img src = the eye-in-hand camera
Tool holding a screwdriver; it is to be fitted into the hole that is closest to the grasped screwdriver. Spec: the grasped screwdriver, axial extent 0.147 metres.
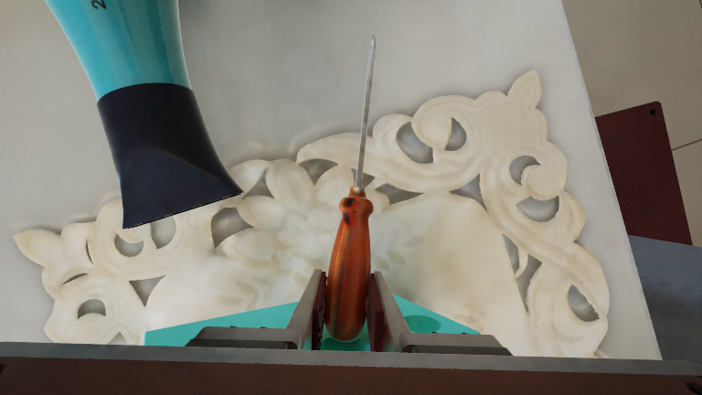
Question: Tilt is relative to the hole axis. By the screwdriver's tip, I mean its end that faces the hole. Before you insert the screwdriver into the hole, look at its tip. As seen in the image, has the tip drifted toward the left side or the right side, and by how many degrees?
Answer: The left side, 6.5 degrees

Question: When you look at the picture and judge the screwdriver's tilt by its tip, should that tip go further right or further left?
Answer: The tip should go further right.

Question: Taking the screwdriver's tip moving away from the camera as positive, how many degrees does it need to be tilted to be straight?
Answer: 7.3°

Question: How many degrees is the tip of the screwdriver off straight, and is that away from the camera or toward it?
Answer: 7.3°, toward the camera

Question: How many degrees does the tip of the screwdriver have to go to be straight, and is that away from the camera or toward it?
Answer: 7.3°, away from the camera

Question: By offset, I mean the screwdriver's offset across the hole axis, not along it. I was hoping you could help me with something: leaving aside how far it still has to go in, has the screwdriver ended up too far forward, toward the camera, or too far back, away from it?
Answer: back
